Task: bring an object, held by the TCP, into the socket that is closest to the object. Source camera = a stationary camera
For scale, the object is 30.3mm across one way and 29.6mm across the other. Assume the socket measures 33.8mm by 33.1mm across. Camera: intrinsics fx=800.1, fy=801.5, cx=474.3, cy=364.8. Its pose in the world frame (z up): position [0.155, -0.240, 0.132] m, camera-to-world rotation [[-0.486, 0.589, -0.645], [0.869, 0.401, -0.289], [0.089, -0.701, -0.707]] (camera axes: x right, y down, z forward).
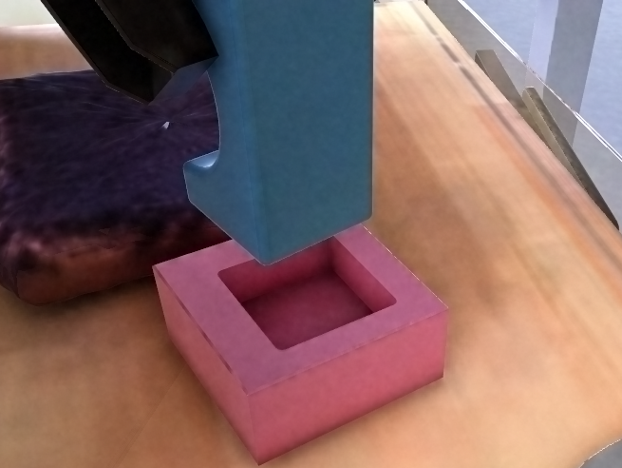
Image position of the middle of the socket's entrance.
(306, 287)
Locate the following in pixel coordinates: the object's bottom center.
(281, 211)
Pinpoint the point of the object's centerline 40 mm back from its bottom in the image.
(265, 37)
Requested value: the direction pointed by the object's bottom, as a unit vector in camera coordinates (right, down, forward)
[-0.10, 0.69, 0.72]
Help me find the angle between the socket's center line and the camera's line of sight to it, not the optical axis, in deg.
50°
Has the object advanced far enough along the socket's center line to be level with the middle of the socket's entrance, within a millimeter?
No
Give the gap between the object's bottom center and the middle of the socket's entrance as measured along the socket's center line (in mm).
24 mm
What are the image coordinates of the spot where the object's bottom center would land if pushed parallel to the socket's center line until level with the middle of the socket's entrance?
(289, 293)
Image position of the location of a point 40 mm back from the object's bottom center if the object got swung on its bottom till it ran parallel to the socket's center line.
(264, 35)
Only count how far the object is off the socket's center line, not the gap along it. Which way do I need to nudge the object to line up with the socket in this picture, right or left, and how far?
Right, 4 mm
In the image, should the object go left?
No
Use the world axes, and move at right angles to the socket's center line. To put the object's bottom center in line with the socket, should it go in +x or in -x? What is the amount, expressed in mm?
-x, 4 mm
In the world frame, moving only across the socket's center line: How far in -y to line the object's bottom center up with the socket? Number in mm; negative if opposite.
-2
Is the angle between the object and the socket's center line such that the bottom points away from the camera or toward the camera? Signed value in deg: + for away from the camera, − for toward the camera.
1
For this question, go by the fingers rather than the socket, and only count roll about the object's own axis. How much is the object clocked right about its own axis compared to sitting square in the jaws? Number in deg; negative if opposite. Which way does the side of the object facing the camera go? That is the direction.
0
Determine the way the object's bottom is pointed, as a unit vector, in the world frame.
[-0.01, -0.02, -1.00]
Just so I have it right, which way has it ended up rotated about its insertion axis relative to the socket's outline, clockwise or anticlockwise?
Anticlockwise
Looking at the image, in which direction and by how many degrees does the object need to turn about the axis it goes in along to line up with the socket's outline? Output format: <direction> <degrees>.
clockwise 7
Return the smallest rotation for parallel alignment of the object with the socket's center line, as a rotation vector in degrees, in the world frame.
[1, 0, 0]
